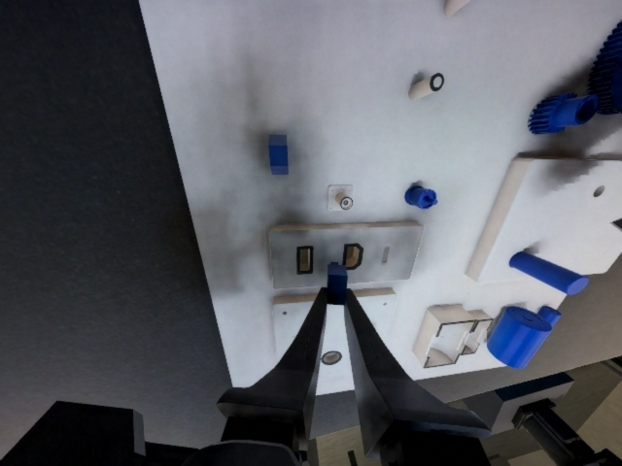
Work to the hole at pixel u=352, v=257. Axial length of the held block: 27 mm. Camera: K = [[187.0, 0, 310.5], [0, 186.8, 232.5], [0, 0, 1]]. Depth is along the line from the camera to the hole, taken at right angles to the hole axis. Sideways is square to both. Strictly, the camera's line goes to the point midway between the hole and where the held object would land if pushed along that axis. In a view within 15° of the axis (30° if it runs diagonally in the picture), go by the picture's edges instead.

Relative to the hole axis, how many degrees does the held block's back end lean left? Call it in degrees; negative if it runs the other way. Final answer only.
+6
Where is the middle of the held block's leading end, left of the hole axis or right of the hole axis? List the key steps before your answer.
Leading end at [334, 272], hole at [352, 257]
Gap along the axis ≈ 3.0 mm
Pushed straight in, it lands at [333, 269]
Its miss has a component of 22.6 px left
Scale that way ≈ 1.29 px/mm
Offset = 22.6 / 1.29 = 17.5 mm
Final answer: Left
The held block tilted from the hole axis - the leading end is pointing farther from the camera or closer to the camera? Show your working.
Leading end at [334, 272]
20 mm back along its center line: [336, 285]
If it were straight, that would be at [342, 289]
The difference has a component of 5.9 px closer to the camera
At about 1.16 px/mm, that's 5.9 / 1.16 = 5.1 mm
Its back end leans asin(5.1 / 20) = 15° that way, so its leading end points farther from the camera
Final answer: Farther
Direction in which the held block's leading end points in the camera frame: [0.08, -0.23, 0.97]
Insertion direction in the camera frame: [-0.14, -0.39, 0.91]
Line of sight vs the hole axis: 37°
